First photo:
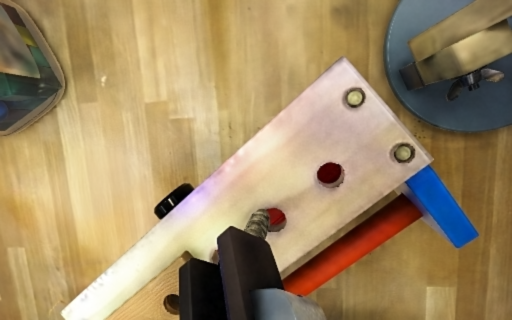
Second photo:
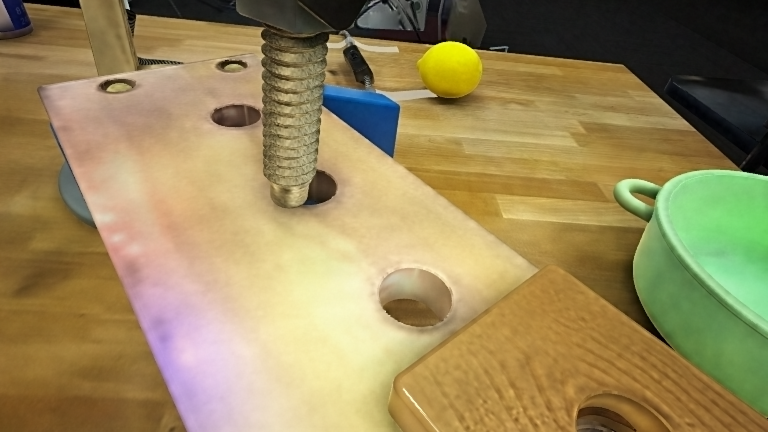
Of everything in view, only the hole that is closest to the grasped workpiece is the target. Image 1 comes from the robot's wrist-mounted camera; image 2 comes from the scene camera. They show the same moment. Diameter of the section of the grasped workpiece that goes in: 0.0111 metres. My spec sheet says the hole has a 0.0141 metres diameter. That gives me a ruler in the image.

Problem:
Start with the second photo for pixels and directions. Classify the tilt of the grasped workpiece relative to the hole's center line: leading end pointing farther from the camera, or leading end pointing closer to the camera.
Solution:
Farther
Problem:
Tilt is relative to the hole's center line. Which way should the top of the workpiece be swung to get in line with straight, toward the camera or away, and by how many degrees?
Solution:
Away from the camera, 3°
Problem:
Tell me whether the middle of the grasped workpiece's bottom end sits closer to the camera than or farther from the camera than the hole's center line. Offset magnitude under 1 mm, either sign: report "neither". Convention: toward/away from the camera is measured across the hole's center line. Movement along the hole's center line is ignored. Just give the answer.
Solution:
Closer
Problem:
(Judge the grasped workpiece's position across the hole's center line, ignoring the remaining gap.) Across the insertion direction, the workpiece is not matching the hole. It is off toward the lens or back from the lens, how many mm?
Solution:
Toward the lens, 5.4 mm.
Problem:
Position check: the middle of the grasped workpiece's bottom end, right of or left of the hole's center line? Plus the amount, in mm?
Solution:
Left, 4.5 mm
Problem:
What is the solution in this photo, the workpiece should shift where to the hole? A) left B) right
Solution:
B
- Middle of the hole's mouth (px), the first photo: (273, 220)
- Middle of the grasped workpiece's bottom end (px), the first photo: (262, 215)
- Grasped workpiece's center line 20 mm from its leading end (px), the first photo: (255, 232)
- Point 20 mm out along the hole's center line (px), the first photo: (269, 235)
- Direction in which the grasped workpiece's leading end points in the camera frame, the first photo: [0.20, -0.23, 0.95]
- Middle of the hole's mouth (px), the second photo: (307, 185)
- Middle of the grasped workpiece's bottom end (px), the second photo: (288, 197)
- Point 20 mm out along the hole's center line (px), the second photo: (306, 111)
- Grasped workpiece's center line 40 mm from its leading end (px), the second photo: (295, 19)
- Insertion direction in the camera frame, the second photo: [-0.10, 0.75, 0.65]
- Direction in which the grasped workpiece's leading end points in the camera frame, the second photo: [-0.18, 0.71, 0.68]
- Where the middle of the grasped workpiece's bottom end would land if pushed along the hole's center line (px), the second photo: (289, 200)
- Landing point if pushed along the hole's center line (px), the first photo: (262, 214)
